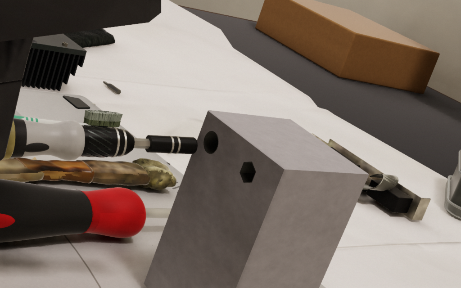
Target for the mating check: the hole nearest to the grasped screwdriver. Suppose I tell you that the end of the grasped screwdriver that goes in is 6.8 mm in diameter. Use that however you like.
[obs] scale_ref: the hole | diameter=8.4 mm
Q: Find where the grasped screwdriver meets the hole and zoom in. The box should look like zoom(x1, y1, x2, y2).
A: zoom(100, 80, 240, 220)
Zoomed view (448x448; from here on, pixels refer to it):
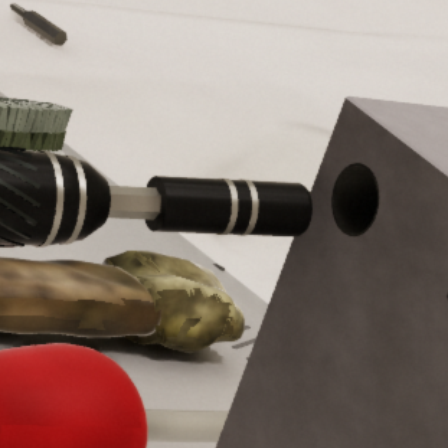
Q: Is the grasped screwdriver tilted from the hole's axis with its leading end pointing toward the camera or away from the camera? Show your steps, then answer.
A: If it were straight, the grasped screwdriver would be seen about 51° from end-on
It's seen about 62° from end-on
Its back end leans 62 - 51 = 11° away from the camera, so its leading end points toward the camera
Final answer: toward
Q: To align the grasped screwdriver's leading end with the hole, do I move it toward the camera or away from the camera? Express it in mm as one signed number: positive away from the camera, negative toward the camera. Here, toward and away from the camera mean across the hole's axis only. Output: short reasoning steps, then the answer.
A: Leading end at (300, 209), hole at (355, 199)
Gap along the axis ≈ 7.7 mm
Pushed straight in, it lands at (349, 213)
Its miss has a component of 4.8 px away from the camera
Scale that way ≈ 5.25 px/mm
Offset = 4.8 / 5.25 = 0.9 mm
Final answer: -0.9
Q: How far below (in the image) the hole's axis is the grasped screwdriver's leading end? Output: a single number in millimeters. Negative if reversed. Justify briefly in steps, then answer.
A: Leading end at (300, 209), hole at (355, 199)
Gap along the axis ≈ 7.7 mm
Pushed straight in, it lands at (349, 213)
Its miss has a component of 14.4 px down in the image
Scale that way ≈ 8.11 px/mm
Offset = 14.4 / 8.11 = 1.8 mm
Final answer: 1.8
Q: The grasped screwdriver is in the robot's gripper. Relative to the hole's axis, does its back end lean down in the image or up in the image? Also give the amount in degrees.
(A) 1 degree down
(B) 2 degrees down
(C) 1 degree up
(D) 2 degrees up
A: B
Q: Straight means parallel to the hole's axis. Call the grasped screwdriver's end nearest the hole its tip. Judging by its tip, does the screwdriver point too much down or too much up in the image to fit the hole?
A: up
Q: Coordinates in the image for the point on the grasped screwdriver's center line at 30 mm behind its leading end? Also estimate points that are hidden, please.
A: (72, 200)
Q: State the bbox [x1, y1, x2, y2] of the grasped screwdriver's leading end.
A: [288, 182, 313, 236]
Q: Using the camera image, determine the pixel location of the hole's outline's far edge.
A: (333, 198)
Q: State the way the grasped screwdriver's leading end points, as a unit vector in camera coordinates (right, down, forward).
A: [0.86, 0.04, 0.50]
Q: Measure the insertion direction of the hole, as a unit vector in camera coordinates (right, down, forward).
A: [0.75, 0.06, 0.66]
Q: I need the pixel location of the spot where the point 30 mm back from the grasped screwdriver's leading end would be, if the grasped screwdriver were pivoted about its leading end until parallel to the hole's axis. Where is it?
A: (98, 194)
